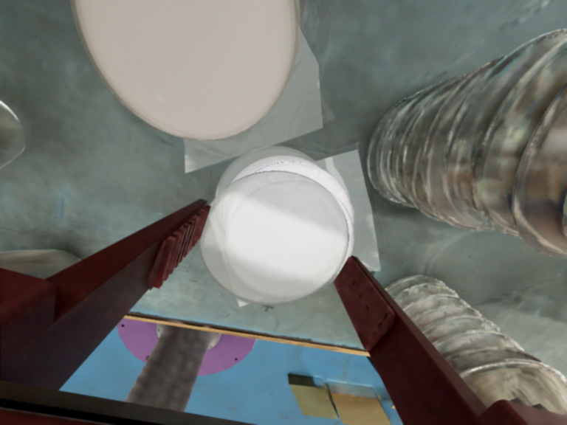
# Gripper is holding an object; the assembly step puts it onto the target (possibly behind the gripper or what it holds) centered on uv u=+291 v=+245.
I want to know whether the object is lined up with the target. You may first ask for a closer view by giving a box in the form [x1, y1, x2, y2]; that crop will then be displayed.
[130, 110, 420, 400]
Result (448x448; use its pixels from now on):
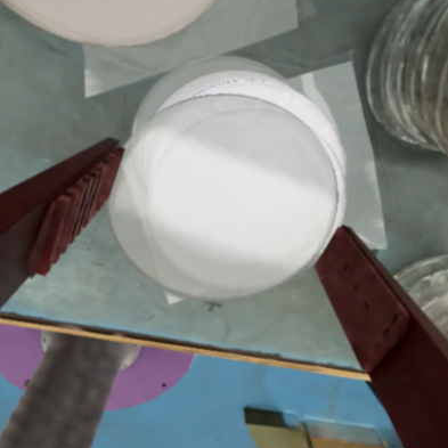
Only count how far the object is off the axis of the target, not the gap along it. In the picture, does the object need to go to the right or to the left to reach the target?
It needs to go to the right.
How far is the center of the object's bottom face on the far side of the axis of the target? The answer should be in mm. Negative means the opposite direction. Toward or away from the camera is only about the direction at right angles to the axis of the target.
-7.4
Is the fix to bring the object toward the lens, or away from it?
Away from the lens, 7.4 mm.
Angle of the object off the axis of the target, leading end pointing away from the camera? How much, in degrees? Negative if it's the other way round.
-0.2
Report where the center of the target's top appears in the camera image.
(248,208)
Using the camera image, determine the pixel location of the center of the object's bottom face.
(224,207)
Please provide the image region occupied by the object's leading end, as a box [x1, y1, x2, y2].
[108, 93, 335, 297]
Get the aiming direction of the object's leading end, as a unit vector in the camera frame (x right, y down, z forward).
[-0.06, -0.31, 0.95]
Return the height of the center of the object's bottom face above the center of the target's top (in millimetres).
9.9 mm
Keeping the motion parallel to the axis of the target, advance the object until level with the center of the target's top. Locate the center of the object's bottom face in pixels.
(223,196)
